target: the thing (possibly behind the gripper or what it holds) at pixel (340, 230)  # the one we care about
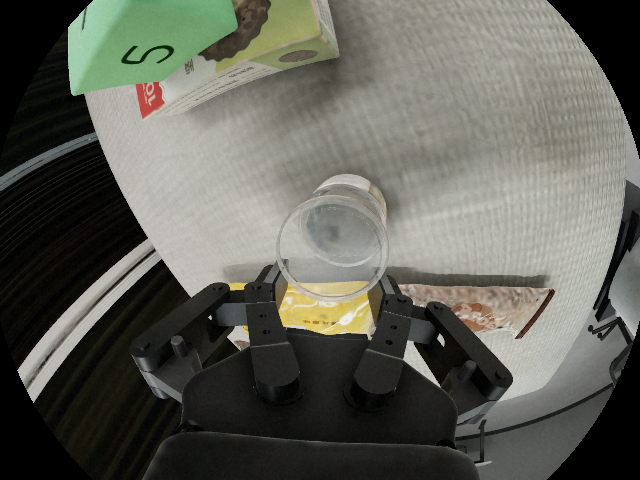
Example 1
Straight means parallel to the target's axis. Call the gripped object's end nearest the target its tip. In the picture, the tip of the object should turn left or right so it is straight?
right
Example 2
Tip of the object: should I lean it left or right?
Right.
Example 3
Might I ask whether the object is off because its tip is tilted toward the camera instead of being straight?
No
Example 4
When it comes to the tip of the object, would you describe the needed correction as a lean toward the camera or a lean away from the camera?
Toward
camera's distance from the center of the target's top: 14.6 cm
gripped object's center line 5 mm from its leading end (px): (332, 254)
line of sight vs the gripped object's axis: 23.8°
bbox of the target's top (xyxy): [297, 186, 386, 267]
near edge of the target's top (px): (356, 189)
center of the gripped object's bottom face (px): (332, 250)
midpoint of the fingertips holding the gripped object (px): (329, 278)
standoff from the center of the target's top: 21.8 mm
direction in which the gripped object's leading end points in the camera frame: [0.07, -0.36, 0.93]
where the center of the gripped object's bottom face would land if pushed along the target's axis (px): (340, 231)
